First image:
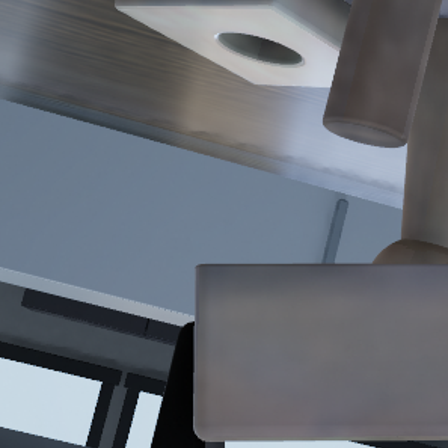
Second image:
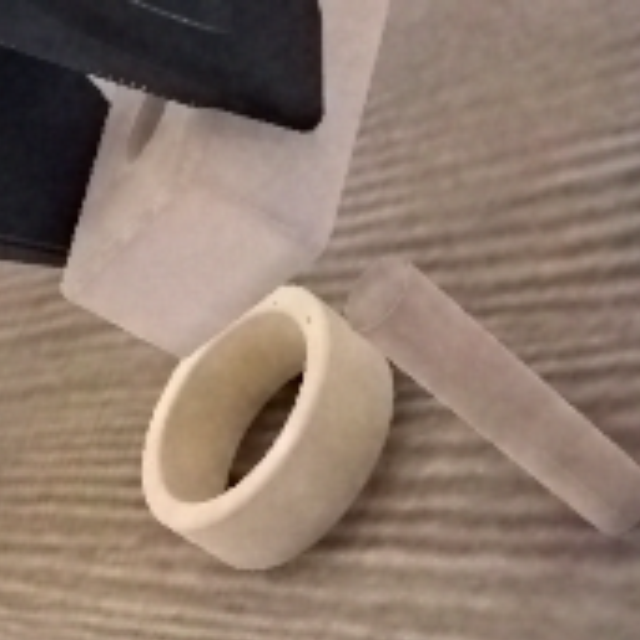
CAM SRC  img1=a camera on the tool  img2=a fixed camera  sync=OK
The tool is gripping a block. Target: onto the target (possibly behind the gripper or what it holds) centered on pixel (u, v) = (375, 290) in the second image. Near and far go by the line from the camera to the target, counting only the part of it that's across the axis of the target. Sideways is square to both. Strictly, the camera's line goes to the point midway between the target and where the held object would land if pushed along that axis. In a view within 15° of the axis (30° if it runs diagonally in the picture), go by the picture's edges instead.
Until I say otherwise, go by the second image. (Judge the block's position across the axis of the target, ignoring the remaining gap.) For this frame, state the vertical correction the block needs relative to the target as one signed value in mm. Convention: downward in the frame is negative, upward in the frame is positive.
-2 mm
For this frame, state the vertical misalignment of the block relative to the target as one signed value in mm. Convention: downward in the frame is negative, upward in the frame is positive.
+2 mm
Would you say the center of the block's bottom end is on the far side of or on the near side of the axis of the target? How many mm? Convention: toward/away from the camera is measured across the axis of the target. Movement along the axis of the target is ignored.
5 mm to the far side
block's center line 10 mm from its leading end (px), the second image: (197, 141)
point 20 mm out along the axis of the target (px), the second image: (244, 181)
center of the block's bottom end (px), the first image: (358, 278)
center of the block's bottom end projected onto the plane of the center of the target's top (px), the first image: (389, 151)
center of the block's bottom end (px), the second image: (280, 190)
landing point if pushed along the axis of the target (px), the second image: (364, 261)
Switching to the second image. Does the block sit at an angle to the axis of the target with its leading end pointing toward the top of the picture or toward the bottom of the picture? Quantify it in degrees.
9° up
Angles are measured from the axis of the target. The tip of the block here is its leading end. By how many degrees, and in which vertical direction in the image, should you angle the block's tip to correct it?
9° down
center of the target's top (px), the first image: (363, 135)
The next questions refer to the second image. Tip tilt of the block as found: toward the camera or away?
As found, the tip is tilted 11° toward the camera.
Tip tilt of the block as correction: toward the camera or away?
As correction, the tip should be tilted 11° away from the camera.
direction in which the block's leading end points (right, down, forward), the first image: [-0.01, -1.00, 0.10]
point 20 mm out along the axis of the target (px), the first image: (314, 332)
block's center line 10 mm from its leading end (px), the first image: (358, 378)
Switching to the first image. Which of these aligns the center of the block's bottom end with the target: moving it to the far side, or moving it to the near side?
near side
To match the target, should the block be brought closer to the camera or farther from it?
Closer
